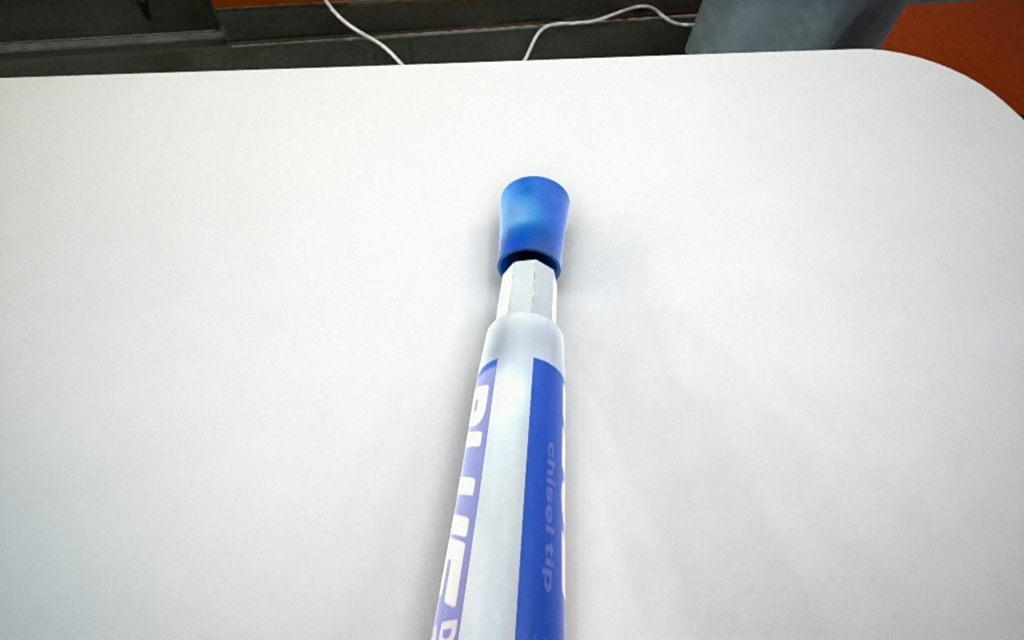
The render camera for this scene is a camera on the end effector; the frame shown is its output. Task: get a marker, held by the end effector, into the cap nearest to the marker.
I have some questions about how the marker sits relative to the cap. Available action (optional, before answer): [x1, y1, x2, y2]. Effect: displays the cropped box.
[390, 200, 680, 490]
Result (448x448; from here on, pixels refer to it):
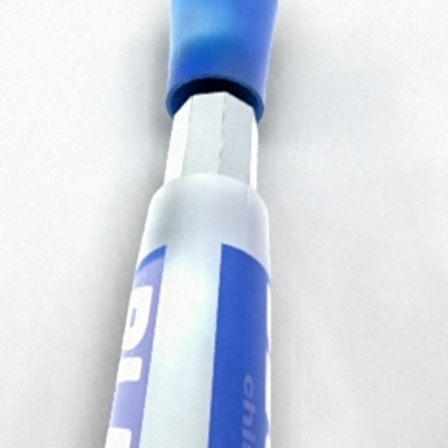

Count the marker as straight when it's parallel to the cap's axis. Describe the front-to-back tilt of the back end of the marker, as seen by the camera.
Leaning toward the camera

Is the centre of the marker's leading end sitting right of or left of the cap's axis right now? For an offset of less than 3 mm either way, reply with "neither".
neither

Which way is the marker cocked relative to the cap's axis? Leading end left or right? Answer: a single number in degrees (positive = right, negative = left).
-0.1

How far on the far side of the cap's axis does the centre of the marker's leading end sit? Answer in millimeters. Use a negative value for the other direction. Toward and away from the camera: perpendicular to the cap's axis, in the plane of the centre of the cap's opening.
-2.8

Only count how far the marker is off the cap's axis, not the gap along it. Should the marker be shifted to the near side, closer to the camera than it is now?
No

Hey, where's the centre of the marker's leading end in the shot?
[216, 125]

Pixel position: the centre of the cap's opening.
[214, 107]

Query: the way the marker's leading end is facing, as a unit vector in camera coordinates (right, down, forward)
[0.08, -0.70, 0.71]

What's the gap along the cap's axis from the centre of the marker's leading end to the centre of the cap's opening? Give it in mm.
5.7 mm

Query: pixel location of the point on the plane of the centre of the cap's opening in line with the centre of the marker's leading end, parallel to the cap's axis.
[218, 96]
